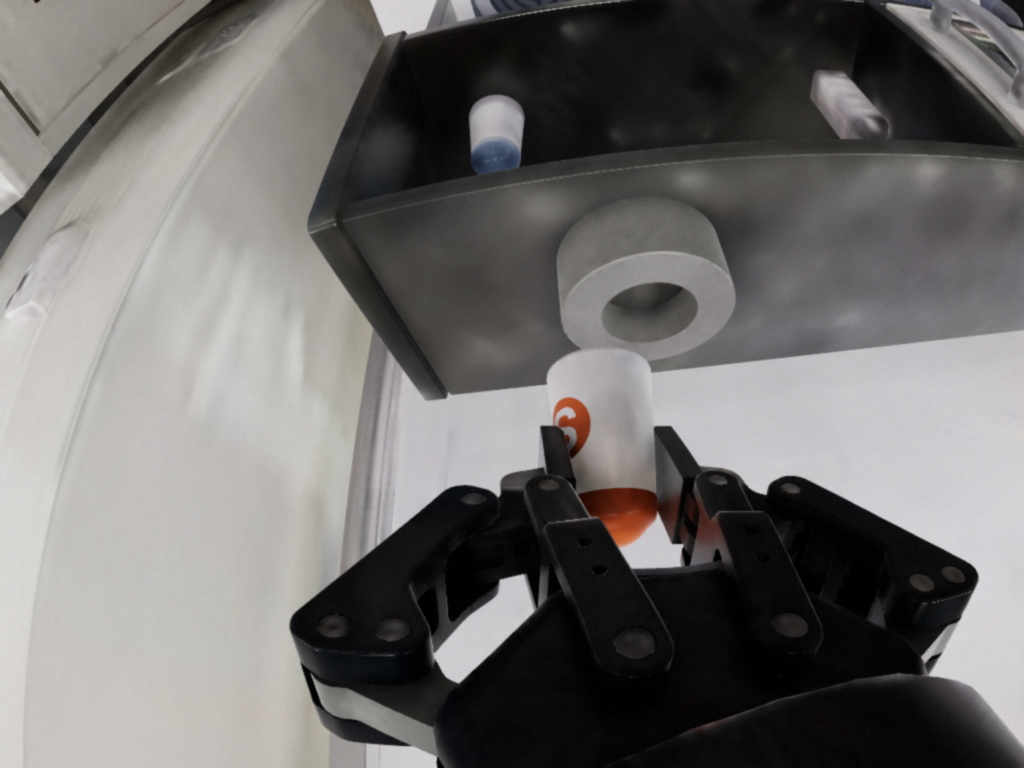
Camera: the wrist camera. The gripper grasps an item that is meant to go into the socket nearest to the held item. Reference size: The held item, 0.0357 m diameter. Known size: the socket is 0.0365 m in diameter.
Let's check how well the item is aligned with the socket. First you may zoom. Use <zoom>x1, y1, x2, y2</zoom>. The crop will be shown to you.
<zoom>440, 280, 850, 690</zoom>
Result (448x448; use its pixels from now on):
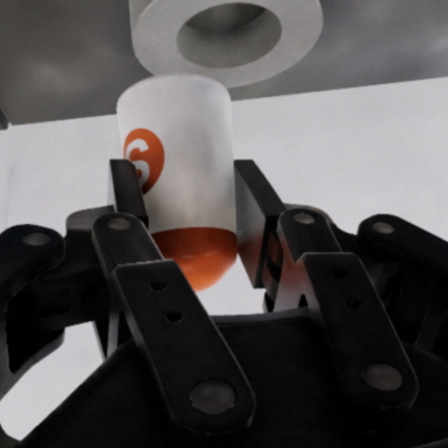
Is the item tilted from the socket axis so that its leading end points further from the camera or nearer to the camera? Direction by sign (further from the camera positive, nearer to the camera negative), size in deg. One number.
-1.1
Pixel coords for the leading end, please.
(173, 100)
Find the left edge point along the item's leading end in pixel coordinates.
(117, 108)
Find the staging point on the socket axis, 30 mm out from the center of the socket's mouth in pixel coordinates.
(243, 115)
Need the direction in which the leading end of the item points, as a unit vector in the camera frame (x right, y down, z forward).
[-0.01, -0.88, 0.48]
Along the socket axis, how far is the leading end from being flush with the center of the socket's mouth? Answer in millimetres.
24 mm
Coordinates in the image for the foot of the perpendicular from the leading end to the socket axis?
(240, 97)
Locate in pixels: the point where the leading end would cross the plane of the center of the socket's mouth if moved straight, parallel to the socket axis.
(166, 40)
